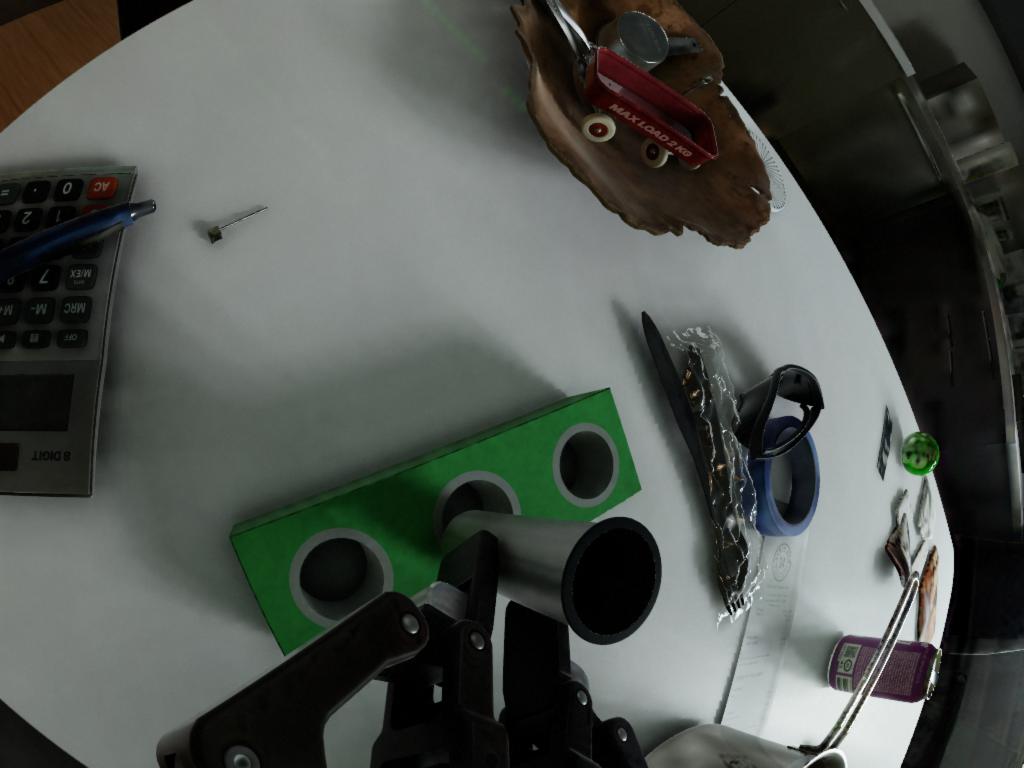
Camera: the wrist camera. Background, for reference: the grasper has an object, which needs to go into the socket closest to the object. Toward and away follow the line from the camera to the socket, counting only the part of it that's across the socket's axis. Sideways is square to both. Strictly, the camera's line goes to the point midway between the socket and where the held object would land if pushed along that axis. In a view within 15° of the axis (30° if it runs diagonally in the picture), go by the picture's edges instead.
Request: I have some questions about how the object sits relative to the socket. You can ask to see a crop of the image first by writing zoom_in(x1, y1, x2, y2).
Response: zoom_in(400, 430, 680, 710)
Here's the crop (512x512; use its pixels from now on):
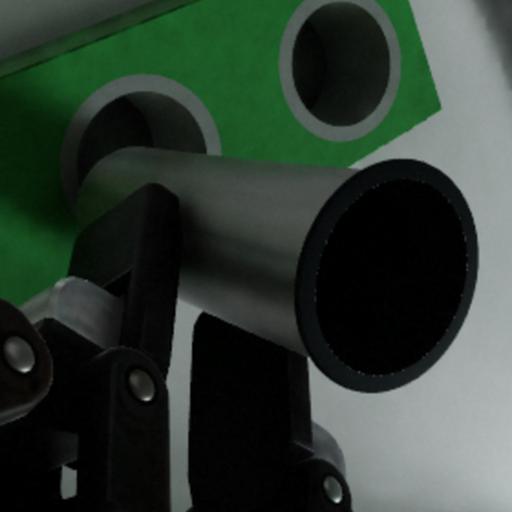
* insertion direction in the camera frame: [-0.49, 0.16, 0.86]
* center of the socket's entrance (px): (144, 162)
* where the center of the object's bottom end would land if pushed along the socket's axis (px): (121, 204)
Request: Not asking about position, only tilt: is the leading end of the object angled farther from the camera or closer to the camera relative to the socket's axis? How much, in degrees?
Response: closer, 0.2 degrees
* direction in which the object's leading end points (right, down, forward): [-0.50, 0.16, 0.85]
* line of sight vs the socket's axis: 26.2 degrees
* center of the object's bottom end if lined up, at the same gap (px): (156, 165)
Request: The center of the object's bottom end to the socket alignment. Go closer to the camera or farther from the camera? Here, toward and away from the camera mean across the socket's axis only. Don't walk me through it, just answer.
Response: farther
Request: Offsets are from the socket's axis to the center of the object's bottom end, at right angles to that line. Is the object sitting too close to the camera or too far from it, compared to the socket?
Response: Too close
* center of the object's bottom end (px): (133, 208)
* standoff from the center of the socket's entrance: 6.1 mm
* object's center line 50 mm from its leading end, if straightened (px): (264, 247)
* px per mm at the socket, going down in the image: 4.5
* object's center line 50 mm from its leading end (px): (265, 245)
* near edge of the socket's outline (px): (79, 144)
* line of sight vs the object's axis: 26.5 degrees
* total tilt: 0.4 degrees
